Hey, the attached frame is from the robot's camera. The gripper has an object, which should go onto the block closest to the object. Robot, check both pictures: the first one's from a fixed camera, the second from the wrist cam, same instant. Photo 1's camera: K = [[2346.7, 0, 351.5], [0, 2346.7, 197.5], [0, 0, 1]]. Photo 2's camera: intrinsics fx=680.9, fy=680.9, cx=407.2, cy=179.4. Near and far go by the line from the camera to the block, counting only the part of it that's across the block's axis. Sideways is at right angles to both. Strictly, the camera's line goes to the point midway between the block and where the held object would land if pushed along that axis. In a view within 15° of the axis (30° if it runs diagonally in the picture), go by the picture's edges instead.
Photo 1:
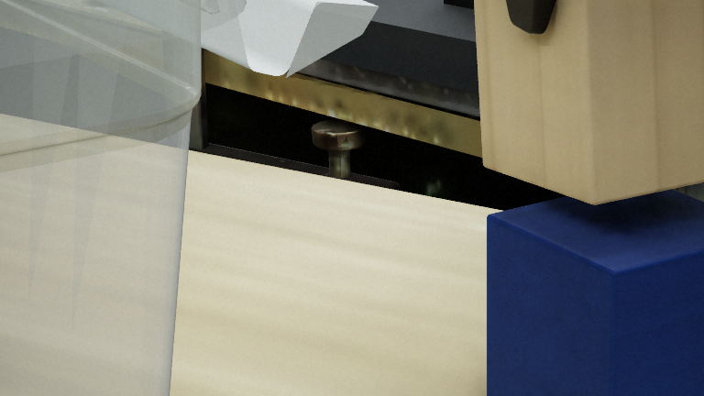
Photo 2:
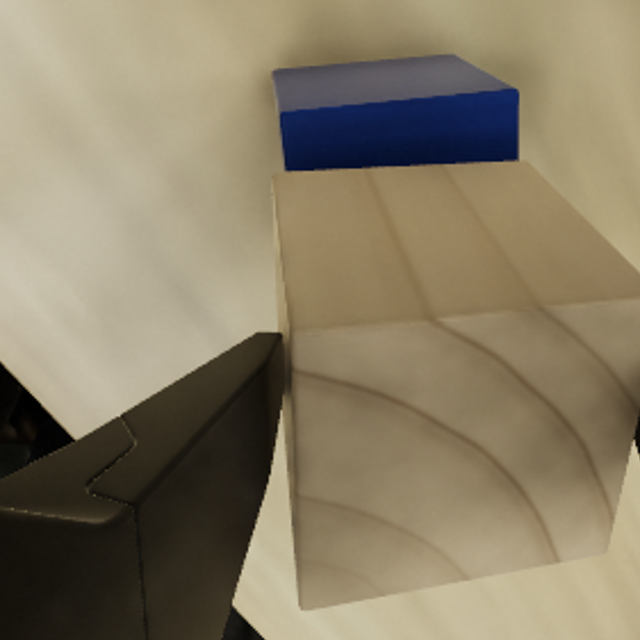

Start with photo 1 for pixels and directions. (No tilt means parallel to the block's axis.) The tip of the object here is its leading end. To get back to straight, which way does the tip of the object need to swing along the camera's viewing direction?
Away from the camera
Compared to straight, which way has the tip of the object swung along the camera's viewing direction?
Toward the camera
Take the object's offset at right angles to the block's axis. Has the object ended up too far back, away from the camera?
Yes
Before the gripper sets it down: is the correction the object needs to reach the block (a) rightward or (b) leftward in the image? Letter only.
a
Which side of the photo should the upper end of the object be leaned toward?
The right.
